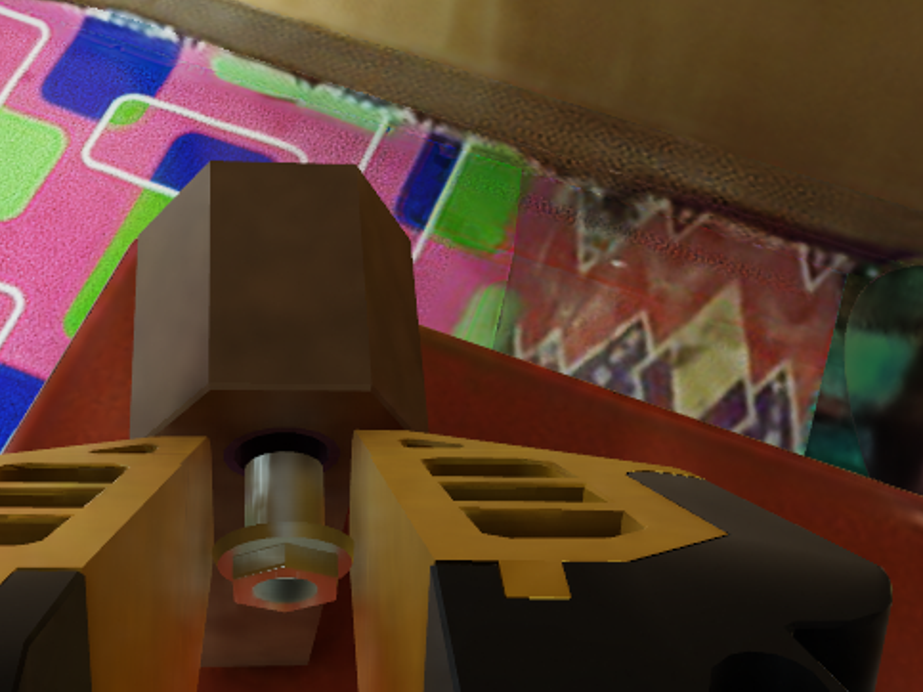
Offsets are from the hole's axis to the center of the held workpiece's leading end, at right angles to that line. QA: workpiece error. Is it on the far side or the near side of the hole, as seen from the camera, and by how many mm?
Near side, 2.7 mm
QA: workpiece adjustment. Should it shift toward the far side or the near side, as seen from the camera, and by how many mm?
Far side, 2.7 mm
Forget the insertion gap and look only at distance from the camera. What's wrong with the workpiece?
Too close to the camera.
